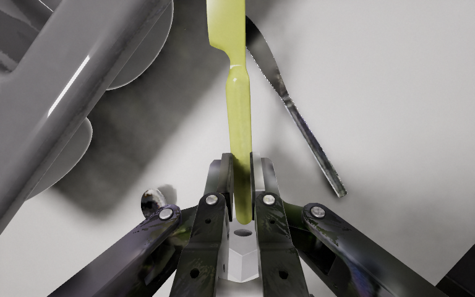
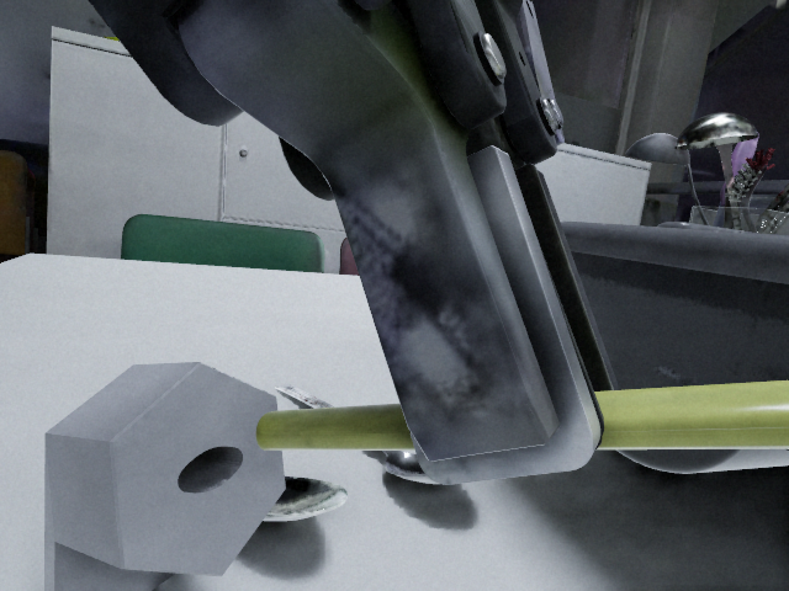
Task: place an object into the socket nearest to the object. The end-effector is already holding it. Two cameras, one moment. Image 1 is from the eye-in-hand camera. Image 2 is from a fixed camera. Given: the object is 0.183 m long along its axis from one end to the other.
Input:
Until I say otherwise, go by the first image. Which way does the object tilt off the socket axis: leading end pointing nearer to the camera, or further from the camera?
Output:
Further
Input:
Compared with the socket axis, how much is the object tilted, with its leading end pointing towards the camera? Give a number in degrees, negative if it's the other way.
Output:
-3
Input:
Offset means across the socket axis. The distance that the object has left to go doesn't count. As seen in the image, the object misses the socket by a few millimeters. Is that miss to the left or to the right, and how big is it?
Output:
To the right, 0.8 mm
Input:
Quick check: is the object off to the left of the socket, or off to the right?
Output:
It's off to the right.
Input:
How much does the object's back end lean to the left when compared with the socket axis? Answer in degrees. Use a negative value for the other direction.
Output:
4
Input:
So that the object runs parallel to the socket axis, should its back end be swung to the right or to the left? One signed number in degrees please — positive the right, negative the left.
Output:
4
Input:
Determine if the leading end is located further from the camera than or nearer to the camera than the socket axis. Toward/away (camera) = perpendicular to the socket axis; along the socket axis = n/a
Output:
Nearer
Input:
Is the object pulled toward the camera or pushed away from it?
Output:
pulled
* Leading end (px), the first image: x=244, y=221
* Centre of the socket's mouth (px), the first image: x=243, y=232
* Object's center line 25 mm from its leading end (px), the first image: x=243, y=194
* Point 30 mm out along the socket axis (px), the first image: x=244, y=203
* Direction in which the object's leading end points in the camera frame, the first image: [0.05, 0.92, 0.39]
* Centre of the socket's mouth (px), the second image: x=212, y=469
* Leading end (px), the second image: x=270, y=429
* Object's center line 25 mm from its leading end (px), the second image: x=385, y=426
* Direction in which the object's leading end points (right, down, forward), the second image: [-0.85, 0.16, 0.50]
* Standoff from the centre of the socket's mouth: 20.1 mm
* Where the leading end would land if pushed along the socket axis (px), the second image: x=204, y=424
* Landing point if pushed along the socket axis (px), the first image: x=243, y=241
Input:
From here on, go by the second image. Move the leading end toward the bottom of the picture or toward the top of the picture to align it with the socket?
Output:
Down
